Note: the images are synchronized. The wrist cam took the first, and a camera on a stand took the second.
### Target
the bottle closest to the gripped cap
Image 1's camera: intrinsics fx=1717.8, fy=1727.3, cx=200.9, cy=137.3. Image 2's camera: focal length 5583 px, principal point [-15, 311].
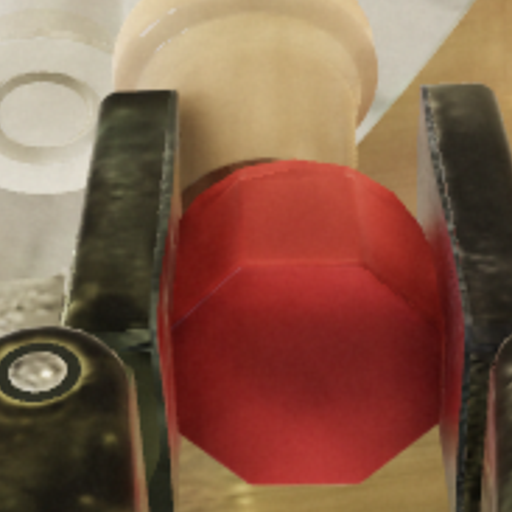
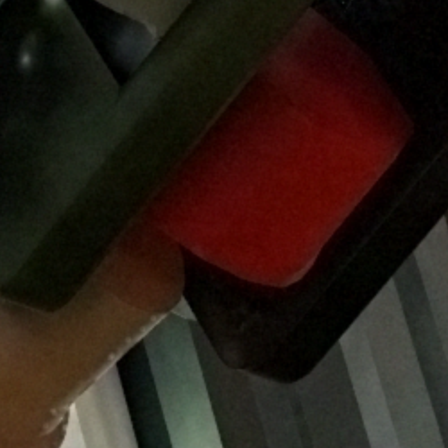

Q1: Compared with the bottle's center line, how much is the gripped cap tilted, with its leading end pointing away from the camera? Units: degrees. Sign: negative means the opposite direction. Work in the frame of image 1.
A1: 15
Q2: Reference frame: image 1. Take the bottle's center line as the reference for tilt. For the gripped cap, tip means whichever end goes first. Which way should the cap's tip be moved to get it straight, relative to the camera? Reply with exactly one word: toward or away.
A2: toward
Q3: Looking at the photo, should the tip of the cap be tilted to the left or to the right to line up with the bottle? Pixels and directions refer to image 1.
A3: To the left.
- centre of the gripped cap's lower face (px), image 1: [296, 273]
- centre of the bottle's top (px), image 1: [261, 225]
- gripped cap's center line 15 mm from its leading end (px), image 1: [303, 381]
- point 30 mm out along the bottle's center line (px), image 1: [293, 510]
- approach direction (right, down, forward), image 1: [-0.06, -0.71, 0.70]
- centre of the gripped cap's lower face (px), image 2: [187, 186]
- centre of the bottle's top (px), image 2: [112, 220]
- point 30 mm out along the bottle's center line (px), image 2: [381, 23]
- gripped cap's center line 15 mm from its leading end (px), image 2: [297, 51]
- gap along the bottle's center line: 6.3 mm
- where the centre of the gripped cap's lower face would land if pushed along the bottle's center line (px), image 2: [132, 226]
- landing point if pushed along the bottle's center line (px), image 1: [290, 220]
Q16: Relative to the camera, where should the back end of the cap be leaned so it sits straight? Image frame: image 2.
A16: Toward the camera
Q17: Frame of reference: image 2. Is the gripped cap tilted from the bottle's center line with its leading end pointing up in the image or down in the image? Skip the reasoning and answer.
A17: down
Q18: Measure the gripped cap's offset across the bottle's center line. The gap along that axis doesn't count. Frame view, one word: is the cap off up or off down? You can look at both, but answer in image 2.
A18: down
